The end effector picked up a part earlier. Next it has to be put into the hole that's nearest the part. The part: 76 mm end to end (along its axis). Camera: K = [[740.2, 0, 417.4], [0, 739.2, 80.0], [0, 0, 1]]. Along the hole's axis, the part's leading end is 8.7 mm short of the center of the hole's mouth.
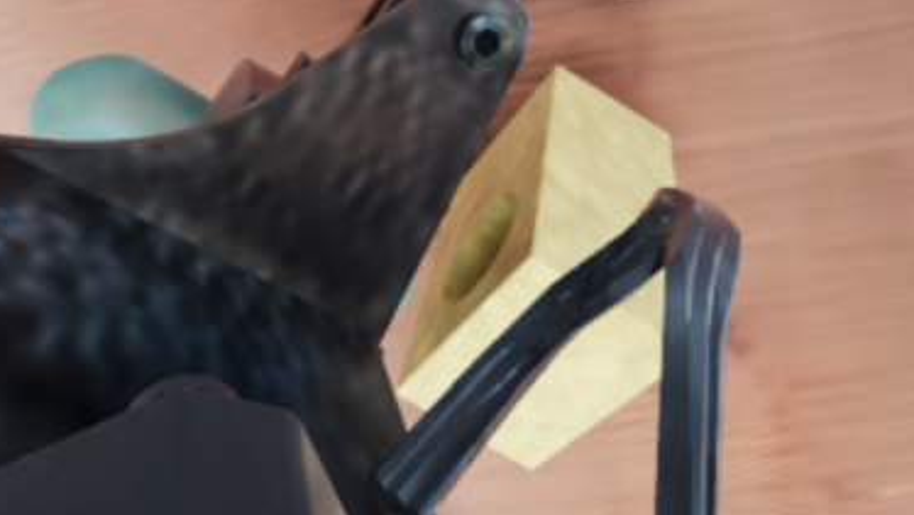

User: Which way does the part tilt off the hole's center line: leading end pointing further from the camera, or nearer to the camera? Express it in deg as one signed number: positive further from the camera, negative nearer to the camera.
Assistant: 10
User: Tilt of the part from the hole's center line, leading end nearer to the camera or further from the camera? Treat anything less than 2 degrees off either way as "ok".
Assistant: Further
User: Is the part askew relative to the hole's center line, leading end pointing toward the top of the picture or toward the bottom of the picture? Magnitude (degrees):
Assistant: Down, 1 degree
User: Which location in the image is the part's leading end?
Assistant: x=403, y=297
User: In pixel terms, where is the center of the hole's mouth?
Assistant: x=478, y=248
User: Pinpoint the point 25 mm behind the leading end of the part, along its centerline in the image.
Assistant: x=296, y=233
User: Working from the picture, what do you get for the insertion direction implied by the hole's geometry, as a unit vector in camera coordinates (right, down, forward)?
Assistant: [0.85, 0.52, 0.09]
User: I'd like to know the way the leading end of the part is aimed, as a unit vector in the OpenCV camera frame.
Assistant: [0.79, 0.56, 0.26]
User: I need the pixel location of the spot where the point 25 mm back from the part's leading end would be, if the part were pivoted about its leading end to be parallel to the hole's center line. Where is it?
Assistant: x=292, y=233
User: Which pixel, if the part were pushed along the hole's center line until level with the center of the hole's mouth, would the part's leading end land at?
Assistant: x=441, y=319
